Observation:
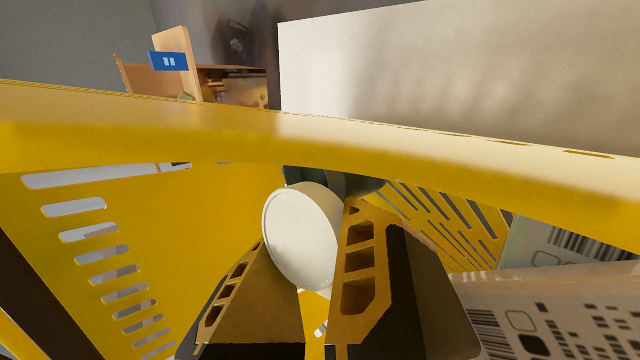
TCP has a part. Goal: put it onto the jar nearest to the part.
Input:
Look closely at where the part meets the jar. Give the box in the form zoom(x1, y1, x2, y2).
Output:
zoom(190, 90, 460, 360)
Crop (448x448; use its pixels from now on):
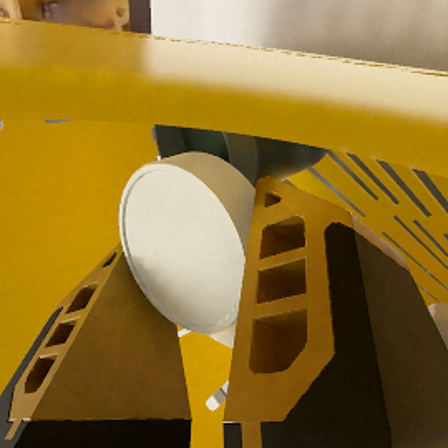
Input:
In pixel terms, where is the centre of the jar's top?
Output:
(188, 149)
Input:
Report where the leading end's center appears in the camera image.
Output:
(205, 231)
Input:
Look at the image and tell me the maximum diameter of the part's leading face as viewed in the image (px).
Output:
167 px
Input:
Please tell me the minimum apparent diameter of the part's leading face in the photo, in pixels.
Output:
114 px
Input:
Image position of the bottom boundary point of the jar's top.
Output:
(215, 211)
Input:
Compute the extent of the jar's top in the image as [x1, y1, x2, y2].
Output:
[153, 83, 233, 211]
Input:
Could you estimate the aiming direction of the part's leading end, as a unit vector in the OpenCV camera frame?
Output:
[0.62, -0.18, 0.77]
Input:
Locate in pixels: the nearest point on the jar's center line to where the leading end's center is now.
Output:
(167, 157)
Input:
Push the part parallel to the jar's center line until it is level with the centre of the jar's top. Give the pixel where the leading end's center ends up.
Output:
(225, 220)
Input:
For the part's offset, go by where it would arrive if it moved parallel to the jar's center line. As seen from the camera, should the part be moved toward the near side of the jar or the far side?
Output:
far
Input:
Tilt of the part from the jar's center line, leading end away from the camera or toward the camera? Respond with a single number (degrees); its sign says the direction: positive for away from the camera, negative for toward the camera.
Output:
+15
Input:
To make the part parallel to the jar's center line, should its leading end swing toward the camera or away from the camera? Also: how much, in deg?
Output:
Toward, 15°
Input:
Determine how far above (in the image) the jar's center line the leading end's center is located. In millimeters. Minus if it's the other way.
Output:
-28
